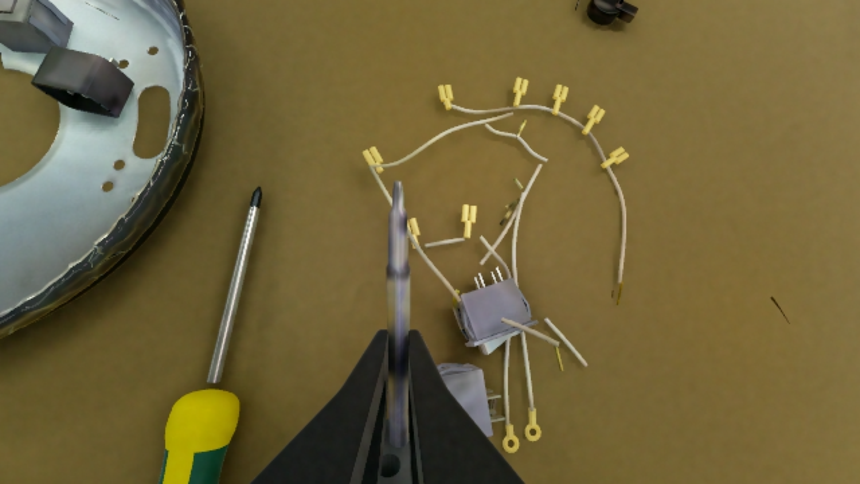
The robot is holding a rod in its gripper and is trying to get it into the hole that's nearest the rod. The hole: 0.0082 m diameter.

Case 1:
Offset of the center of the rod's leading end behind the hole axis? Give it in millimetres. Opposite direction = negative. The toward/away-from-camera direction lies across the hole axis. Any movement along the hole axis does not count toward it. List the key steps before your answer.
Leading end at (399, 440), hole at (388, 465)
Gap along the axis ≈ 0.4 mm
Pushed straight in, it lands at (399, 441)
Its miss has a component of 23.2 px away from the viewer
Scale that way ≈ 2.69 px/mm
Offset = 23.2 / 2.69 = 8.6 mm
Final answer: +8.6
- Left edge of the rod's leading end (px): (389, 441)
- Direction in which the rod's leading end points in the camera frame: [-0.03, 0.94, 0.34]
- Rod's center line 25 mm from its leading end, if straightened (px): (400, 386)
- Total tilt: 1°
